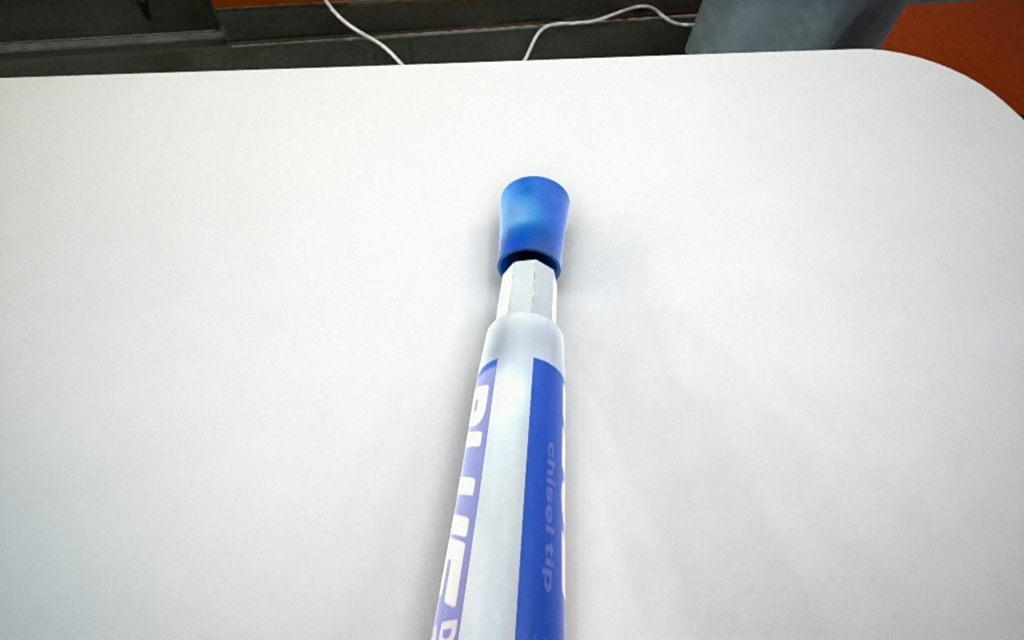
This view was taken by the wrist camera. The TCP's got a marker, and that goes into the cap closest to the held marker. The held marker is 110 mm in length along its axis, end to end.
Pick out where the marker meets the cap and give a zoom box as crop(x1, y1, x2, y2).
crop(380, 170, 710, 500)
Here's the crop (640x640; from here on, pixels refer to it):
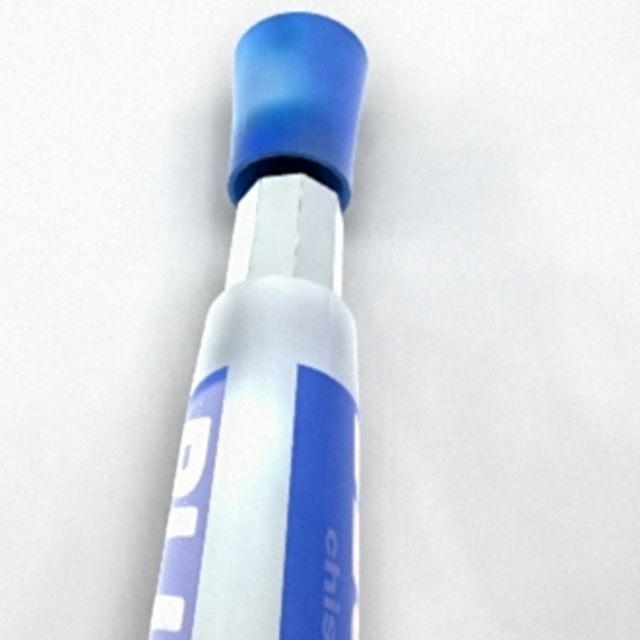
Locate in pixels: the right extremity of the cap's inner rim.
(345, 198)
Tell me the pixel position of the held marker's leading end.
(290, 215)
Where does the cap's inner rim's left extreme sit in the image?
(232, 187)
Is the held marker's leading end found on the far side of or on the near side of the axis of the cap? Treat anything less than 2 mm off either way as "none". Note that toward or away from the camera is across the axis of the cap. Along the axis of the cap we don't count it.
near side
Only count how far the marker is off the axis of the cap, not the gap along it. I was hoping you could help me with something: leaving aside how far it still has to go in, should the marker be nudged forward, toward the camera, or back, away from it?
back
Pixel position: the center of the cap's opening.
(288, 193)
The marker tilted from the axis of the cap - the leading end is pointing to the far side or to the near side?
far side
